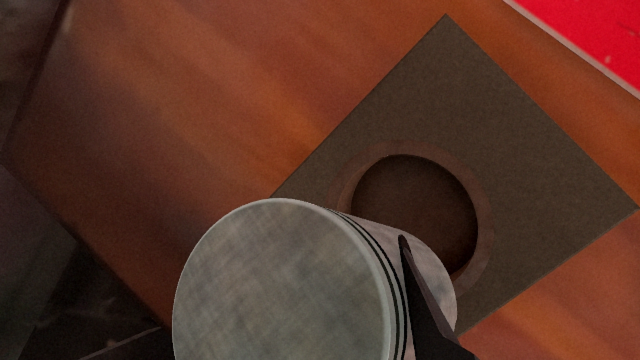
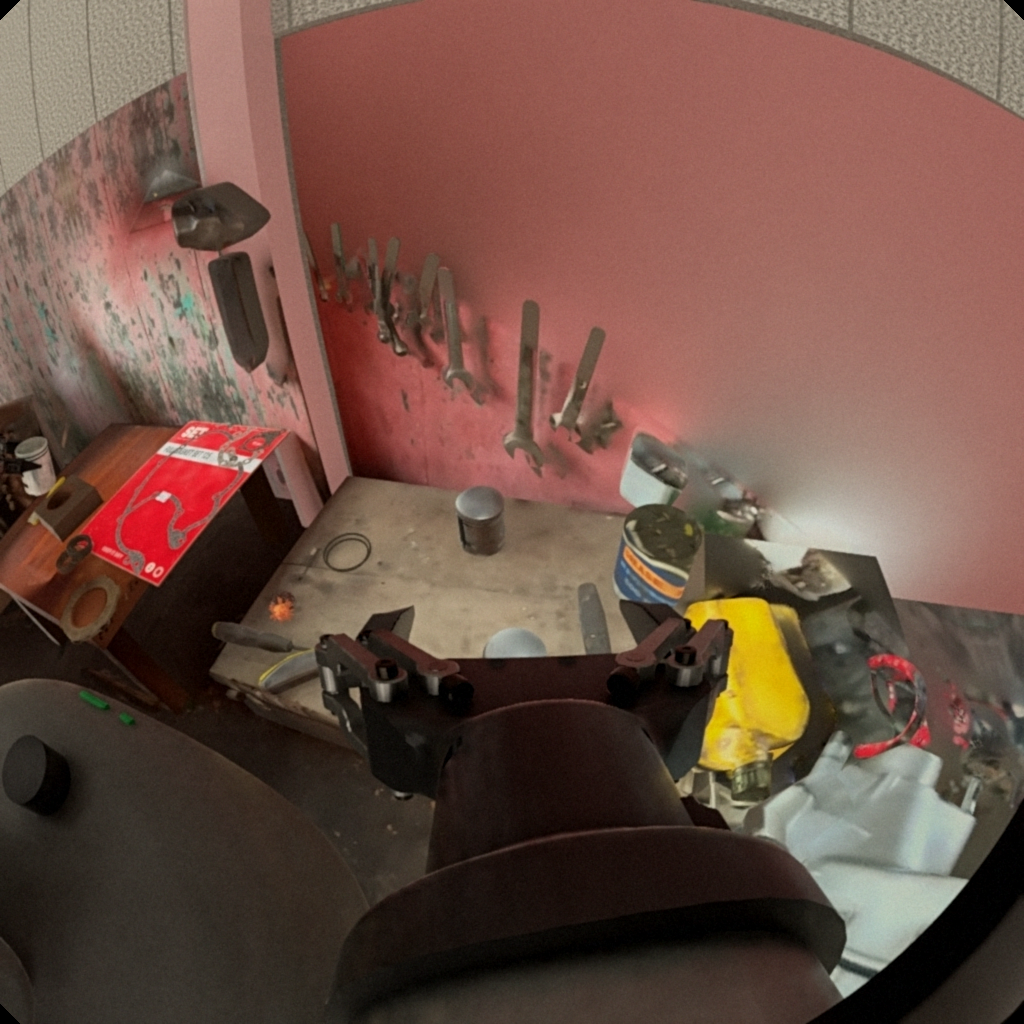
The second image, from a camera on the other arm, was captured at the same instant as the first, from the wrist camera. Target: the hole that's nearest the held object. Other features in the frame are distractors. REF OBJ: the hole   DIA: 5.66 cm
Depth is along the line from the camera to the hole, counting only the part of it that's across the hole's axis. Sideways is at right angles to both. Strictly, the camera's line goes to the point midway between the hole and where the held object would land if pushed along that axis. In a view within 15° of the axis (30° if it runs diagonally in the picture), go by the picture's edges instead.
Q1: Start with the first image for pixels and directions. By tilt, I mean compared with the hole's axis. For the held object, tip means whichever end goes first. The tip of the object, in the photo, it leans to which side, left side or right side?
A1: right
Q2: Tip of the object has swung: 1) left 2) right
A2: 2
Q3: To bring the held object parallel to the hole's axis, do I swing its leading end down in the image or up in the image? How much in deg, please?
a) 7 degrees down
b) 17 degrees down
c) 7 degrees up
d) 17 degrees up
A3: d
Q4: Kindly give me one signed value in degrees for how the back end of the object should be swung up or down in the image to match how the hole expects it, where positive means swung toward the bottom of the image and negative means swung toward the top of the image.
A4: +17°
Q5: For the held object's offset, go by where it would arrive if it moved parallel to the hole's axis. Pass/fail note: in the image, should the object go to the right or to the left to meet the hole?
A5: To the right
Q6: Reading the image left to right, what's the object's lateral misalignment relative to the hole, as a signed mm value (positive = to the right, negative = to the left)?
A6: -1.4 mm
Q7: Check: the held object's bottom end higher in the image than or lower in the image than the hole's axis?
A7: Lower
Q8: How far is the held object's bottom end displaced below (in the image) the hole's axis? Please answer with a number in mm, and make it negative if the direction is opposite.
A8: 21.6
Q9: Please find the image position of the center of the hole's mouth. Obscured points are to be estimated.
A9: x=402, y=226
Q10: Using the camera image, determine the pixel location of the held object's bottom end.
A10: x=373, y=307
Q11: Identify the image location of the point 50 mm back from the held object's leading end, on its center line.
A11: x=307, y=316
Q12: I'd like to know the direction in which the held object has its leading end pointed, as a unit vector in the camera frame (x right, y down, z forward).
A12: [0.43, 0.17, 0.89]
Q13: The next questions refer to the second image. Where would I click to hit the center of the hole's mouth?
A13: x=60, y=497
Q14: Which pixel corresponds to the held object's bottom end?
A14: x=41, y=485
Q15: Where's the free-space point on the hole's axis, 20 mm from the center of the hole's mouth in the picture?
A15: x=53, y=487
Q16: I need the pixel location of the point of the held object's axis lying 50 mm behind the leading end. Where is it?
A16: x=33, y=457
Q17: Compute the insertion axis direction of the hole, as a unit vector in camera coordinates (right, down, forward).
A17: [0.01, 0.73, 0.68]
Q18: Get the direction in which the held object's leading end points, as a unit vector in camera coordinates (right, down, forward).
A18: [-0.23, 0.81, 0.53]
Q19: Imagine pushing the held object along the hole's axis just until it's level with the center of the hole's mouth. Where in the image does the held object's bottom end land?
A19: x=50, y=501
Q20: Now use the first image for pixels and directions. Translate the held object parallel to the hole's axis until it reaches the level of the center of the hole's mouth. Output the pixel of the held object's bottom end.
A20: x=398, y=278
